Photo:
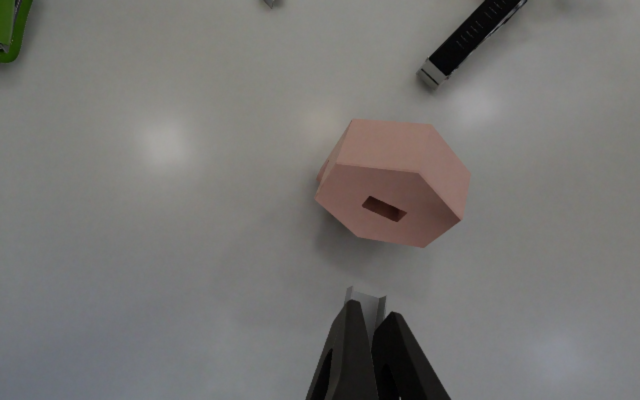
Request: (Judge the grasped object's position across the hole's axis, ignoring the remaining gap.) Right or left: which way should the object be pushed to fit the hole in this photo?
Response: It should be pushed to the left.

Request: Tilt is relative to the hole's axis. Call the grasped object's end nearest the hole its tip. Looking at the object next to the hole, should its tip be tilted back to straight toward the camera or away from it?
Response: Its tip should be tilted back away from the camera.

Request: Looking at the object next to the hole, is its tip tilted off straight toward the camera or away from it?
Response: Its tip is tilted off toward the camera.

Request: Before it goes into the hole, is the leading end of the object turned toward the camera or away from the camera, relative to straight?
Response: toward

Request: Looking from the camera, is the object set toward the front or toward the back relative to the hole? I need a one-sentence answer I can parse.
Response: It is set toward the front.

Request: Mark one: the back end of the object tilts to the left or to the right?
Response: right

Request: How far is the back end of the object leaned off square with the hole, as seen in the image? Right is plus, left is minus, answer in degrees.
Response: 6°

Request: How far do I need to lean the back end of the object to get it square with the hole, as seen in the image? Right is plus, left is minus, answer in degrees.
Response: -6°
